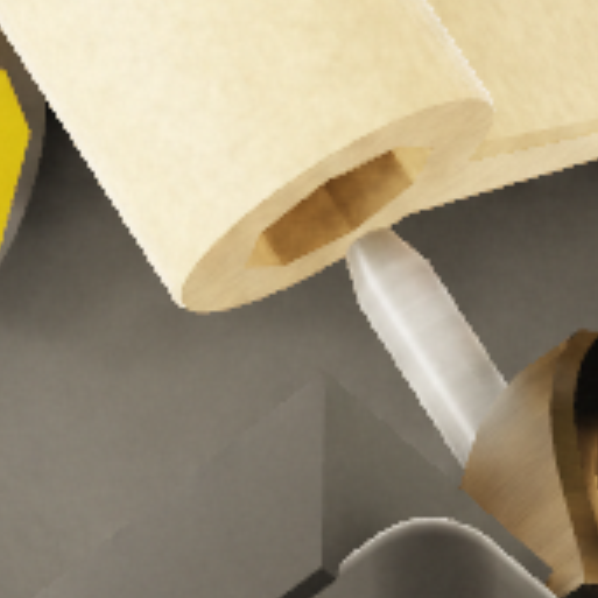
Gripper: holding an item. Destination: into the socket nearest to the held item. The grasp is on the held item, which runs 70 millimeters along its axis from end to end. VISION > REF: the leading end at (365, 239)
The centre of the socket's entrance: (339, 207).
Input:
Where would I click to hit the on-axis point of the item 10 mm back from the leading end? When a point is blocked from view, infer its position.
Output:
(436, 350)
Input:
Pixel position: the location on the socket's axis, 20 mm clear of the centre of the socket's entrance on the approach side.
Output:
(485, 435)
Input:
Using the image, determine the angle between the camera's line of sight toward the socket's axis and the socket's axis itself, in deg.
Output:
75
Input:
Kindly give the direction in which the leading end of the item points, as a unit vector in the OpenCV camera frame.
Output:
[-0.54, -0.84, 0.11]
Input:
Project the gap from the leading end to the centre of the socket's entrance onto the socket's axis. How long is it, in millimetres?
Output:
2.3 mm
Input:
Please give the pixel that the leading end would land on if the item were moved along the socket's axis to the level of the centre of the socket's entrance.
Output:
(348, 213)
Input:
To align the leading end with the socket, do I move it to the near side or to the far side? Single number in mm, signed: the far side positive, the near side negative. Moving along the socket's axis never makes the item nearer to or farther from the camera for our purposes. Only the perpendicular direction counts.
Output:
-2.9
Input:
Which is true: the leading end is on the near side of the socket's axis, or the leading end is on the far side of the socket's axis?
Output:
far side
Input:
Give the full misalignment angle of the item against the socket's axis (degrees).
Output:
1
